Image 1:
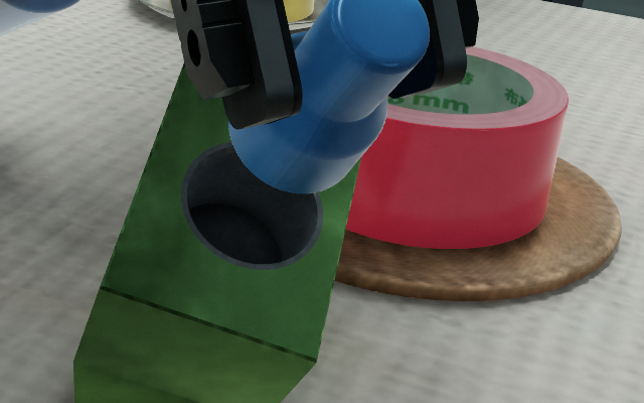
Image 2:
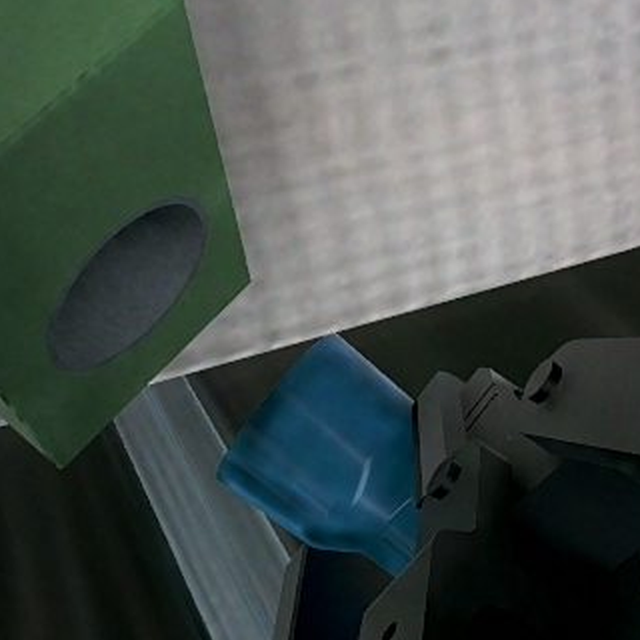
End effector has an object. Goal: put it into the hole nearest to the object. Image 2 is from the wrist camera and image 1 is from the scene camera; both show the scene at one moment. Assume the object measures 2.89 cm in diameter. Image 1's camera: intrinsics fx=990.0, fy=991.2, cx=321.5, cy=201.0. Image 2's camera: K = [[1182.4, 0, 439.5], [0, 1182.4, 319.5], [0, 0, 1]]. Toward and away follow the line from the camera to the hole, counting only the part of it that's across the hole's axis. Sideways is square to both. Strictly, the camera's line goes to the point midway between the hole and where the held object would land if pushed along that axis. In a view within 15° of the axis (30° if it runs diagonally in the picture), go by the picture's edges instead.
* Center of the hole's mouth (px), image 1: (253, 203)
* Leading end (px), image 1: (294, 129)
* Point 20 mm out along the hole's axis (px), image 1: (278, 158)
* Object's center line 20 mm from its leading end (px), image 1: (327, 88)
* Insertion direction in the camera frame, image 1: [-0.33, 0.49, 0.81]
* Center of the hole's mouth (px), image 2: (131, 286)
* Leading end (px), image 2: (276, 404)
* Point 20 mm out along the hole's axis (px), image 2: (221, 359)
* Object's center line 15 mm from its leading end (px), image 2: (351, 464)
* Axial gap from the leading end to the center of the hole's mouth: 31.7 mm
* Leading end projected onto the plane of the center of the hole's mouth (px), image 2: (131, 286)
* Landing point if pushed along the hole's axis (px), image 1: (253, 203)
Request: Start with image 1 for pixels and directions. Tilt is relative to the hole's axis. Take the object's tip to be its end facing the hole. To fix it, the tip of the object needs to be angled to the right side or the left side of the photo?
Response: It needs to be angled to the right side.
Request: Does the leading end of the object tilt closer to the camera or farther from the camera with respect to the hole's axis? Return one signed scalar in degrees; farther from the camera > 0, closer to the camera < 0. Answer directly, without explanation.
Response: +9
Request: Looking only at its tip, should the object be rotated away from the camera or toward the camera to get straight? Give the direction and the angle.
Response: Toward the camera, 9°
